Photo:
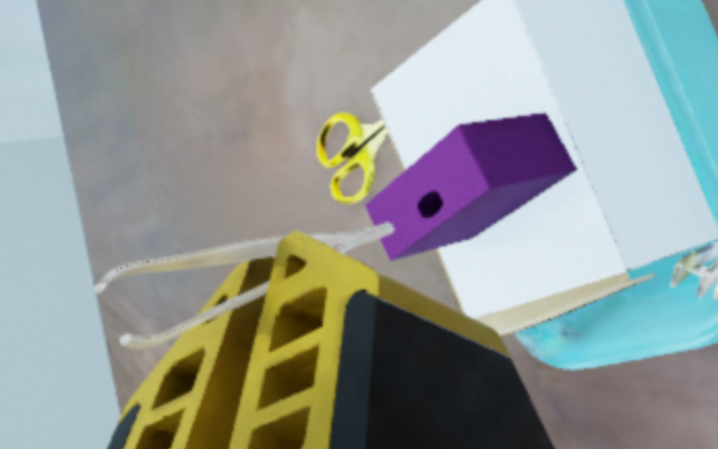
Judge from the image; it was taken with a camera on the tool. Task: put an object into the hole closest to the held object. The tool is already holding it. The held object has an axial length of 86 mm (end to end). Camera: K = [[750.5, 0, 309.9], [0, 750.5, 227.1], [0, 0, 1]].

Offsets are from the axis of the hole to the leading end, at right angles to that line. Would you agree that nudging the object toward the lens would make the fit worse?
Yes
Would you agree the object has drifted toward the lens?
Yes
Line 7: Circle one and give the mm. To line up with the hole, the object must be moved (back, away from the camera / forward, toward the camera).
Back, away from the camera, 12.5 mm
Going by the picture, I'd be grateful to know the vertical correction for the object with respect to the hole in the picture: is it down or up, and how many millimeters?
Up, 3.7 mm
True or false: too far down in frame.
True
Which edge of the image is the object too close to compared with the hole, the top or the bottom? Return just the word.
bottom
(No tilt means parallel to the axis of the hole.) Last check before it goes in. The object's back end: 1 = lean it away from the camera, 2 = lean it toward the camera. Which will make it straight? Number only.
1
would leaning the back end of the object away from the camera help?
yes
